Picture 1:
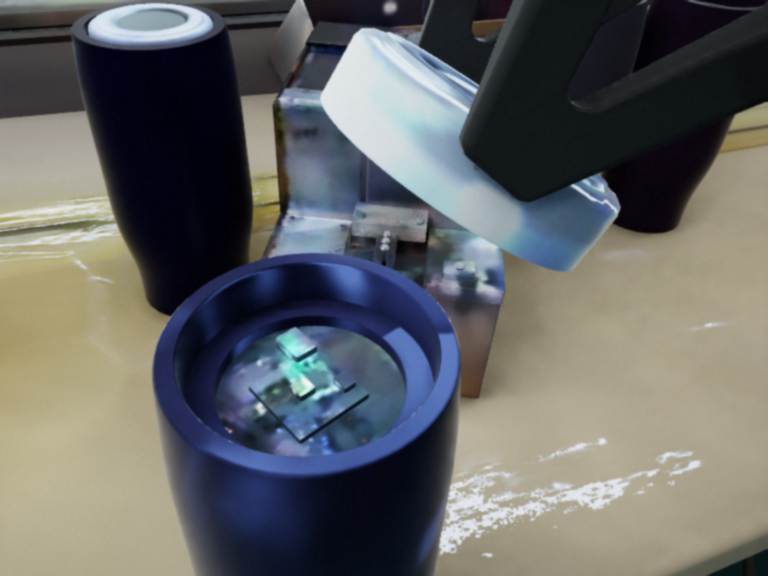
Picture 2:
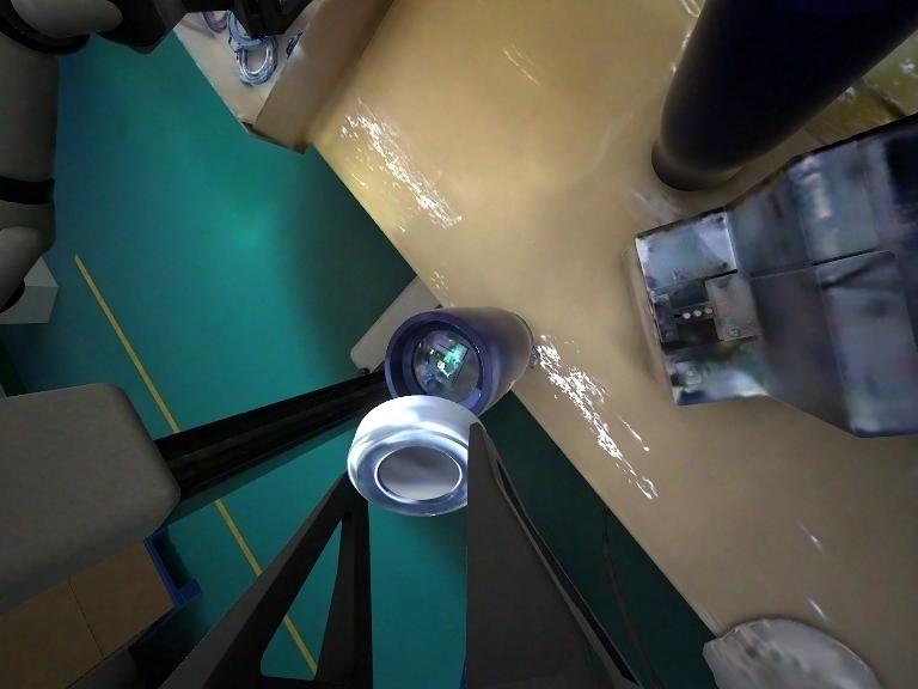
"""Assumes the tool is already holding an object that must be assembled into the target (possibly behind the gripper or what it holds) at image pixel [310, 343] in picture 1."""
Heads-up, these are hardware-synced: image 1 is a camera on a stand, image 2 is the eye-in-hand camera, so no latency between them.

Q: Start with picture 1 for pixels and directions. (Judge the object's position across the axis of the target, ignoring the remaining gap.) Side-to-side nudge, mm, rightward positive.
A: -28.9 mm

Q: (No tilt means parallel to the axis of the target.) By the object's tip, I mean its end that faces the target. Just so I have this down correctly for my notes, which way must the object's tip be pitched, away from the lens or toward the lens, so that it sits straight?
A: Away

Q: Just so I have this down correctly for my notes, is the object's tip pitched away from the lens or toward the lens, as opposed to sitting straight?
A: Toward

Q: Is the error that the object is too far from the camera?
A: Yes

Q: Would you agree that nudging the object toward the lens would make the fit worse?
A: No

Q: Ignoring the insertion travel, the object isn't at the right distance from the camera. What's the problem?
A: It's too far from the camera.

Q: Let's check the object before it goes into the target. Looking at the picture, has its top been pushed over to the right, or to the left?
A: Right

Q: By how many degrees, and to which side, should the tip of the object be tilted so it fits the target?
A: 28.8° to the right
